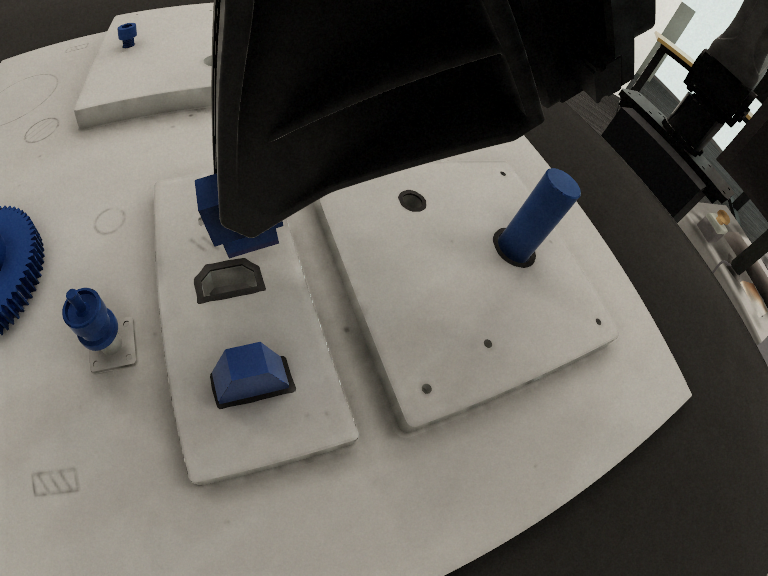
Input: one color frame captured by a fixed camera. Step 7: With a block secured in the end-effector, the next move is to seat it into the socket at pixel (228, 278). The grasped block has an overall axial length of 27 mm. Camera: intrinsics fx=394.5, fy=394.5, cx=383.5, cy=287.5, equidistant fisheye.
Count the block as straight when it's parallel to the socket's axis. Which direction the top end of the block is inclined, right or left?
It is inclined to the left.
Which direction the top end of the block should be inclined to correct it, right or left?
It should be inclined to the right.
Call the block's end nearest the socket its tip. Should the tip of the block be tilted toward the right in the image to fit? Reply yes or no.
no
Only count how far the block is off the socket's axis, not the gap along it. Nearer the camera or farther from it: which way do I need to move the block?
Nearer the camera.
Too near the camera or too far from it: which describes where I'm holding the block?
Too far from it.
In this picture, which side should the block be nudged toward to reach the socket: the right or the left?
It should be nudged toward the left.
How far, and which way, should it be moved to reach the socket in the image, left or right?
8.9 mm left
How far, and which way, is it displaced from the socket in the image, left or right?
8.9 mm right
